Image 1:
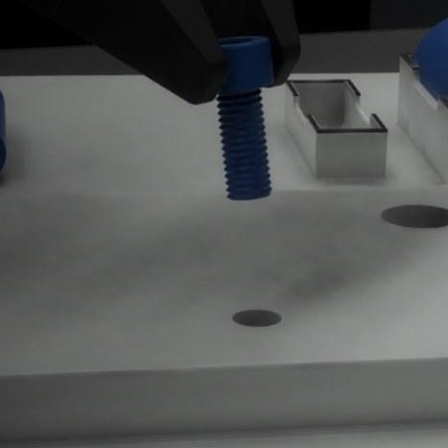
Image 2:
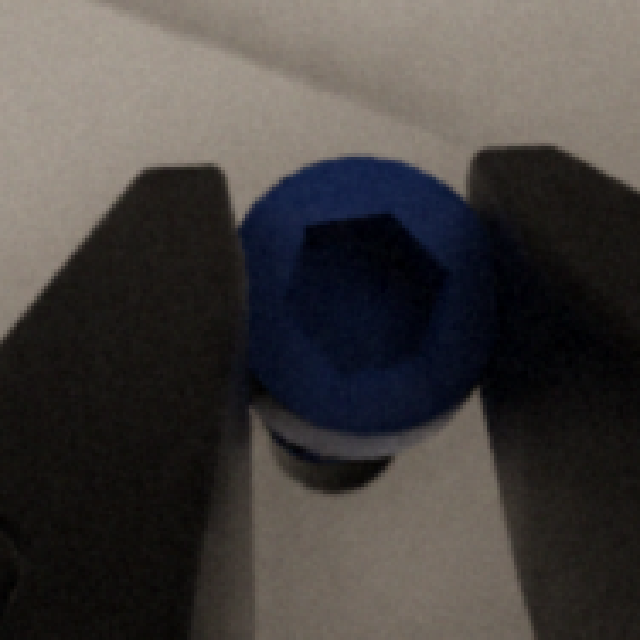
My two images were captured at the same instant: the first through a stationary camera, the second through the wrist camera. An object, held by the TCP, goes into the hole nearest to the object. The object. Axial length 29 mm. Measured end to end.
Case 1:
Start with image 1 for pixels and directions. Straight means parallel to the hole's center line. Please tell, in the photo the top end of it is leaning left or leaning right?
left
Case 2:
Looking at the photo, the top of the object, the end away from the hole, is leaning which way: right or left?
left
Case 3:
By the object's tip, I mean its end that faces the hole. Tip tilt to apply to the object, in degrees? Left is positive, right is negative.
+7°
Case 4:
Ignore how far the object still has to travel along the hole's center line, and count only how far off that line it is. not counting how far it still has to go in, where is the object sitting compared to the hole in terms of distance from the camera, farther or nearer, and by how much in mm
farther, 3.9 mm
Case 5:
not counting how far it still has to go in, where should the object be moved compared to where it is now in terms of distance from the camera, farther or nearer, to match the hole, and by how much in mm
nearer, 3.9 mm
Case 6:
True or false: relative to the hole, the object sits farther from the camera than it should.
True
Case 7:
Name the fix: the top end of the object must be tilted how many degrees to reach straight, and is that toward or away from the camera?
5 degrees toward the camera
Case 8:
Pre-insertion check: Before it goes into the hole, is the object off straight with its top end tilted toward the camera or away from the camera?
Its top end is tilted 5° away from the camera.
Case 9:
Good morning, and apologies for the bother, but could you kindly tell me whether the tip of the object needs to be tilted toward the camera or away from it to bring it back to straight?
Away
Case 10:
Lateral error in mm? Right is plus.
-1.8 mm
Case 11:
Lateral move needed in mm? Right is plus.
1.8 mm
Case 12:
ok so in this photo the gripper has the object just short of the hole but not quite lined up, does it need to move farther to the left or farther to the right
farther to the right
